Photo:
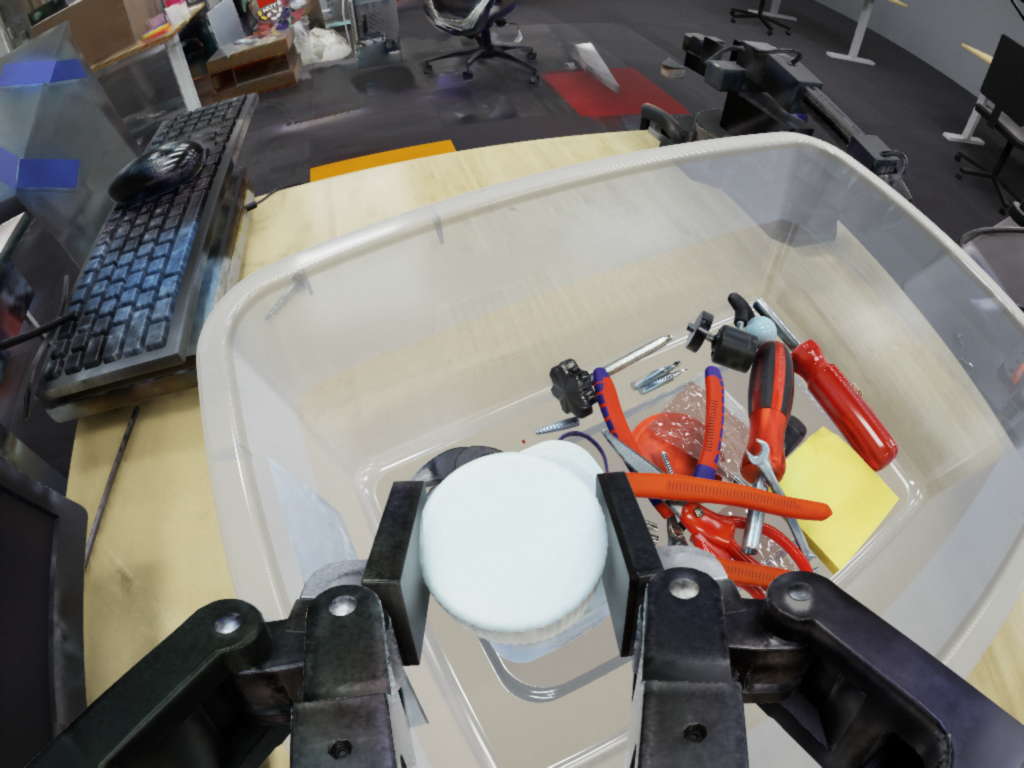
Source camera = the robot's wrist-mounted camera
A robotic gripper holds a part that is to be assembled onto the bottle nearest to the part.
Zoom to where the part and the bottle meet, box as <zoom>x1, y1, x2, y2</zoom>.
<zoom>230, 338, 660, 768</zoom>
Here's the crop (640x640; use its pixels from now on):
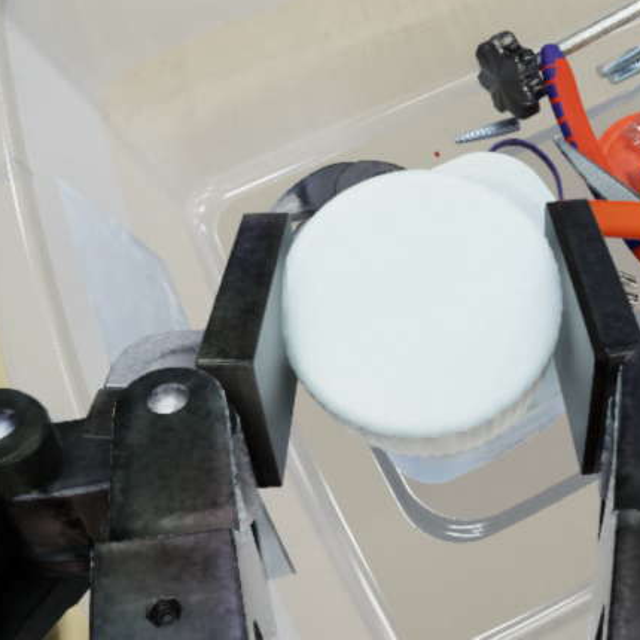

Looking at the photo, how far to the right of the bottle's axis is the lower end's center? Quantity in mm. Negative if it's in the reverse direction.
-6.2

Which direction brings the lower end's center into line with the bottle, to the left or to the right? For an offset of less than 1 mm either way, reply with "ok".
Right

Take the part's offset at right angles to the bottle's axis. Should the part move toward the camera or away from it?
away

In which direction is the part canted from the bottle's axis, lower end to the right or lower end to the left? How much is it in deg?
Right, 4°

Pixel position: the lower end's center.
(425, 333)

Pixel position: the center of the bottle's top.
(473, 241)

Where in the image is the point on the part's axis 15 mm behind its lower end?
(419, 306)

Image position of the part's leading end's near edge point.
(409, 456)

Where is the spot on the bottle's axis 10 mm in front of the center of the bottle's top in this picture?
(477, 218)

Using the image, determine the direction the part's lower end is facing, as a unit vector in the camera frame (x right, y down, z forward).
[0.06, 0.57, 0.82]

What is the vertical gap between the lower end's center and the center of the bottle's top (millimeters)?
8.4 mm

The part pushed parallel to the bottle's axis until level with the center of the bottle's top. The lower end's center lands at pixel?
(425, 346)

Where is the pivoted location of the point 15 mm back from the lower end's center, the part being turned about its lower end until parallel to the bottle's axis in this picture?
(426, 304)

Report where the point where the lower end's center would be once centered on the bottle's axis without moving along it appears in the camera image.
(476, 222)
